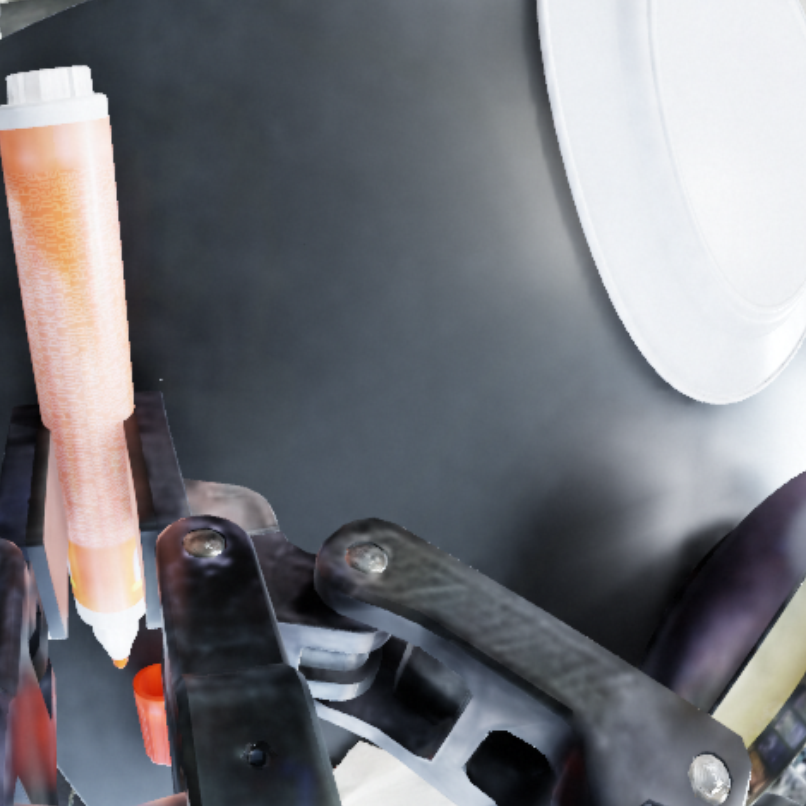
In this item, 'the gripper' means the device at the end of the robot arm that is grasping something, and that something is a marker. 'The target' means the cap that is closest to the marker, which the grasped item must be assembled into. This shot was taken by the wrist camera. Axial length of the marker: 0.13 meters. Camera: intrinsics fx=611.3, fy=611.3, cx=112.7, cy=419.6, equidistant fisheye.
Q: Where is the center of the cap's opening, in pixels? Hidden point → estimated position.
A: (161, 681)

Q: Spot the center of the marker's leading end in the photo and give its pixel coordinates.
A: (121, 667)

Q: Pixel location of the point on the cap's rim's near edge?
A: (163, 696)

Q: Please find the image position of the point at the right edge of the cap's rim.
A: (183, 678)

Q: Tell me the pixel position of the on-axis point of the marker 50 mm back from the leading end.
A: (101, 518)

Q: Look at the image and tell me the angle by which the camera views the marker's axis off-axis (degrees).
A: 35°

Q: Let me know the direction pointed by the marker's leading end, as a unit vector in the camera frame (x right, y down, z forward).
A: [0.09, 0.85, 0.53]

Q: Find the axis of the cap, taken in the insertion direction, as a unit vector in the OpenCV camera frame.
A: [0.10, 0.95, 0.31]

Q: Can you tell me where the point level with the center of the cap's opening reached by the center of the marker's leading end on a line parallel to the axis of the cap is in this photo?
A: (122, 678)

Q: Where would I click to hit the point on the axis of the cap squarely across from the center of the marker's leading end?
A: (160, 669)

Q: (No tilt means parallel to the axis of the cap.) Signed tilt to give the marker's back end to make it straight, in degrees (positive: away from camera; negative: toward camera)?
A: +14°

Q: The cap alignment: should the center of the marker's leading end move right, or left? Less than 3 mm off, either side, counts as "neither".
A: Right

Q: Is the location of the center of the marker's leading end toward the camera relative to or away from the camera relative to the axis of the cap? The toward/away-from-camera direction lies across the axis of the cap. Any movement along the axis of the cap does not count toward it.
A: Away
